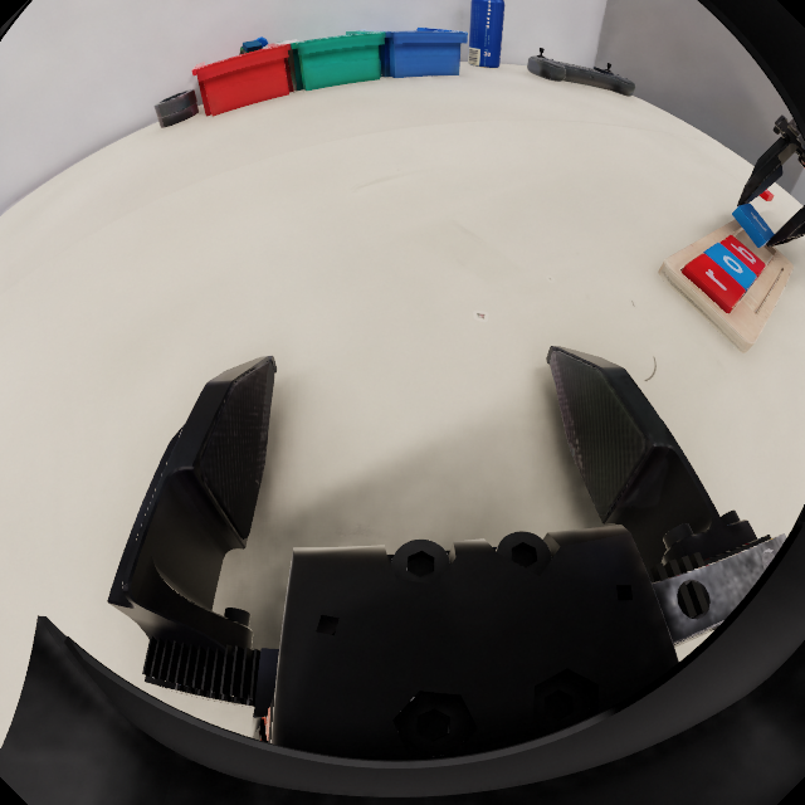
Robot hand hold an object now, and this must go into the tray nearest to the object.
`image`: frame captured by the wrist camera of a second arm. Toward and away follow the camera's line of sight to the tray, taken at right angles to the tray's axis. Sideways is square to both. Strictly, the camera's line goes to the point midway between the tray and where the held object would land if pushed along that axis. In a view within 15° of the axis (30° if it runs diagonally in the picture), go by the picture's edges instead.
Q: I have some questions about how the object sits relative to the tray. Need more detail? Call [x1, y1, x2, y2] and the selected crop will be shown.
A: [675, 180, 805, 310]
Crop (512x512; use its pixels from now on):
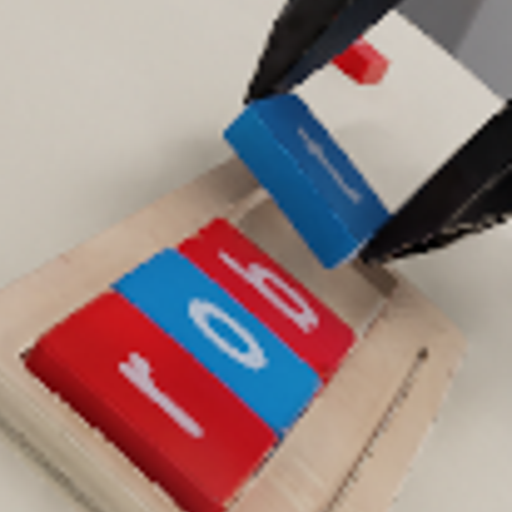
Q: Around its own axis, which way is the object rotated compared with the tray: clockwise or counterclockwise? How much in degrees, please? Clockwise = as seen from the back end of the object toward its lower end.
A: 5° clockwise
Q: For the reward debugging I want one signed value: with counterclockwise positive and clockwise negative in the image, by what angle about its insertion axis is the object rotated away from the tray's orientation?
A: -5°
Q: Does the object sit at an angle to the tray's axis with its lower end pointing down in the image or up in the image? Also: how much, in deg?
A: 13° up
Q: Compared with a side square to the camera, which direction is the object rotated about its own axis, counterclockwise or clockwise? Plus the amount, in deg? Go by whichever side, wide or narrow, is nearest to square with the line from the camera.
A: 6° clockwise
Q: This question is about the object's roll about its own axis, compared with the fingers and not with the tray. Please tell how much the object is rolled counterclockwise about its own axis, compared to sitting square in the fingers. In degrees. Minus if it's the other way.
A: 4
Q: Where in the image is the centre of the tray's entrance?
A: (311, 256)
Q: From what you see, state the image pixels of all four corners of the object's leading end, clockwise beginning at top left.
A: (218, 132), (269, 119), (369, 249), (327, 274)
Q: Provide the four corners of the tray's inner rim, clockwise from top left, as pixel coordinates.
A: (202, 229), (278, 175), (401, 281), (347, 356)
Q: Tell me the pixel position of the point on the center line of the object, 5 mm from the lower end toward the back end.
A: (313, 176)
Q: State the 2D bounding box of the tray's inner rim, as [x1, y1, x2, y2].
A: [202, 175, 401, 356]
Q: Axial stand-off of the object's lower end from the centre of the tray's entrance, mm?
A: 7.8 mm
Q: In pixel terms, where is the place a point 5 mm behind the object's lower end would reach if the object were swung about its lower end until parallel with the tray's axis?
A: (309, 172)
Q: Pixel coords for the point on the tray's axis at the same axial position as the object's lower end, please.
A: (329, 225)
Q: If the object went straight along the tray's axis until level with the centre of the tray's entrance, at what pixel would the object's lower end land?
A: (280, 223)
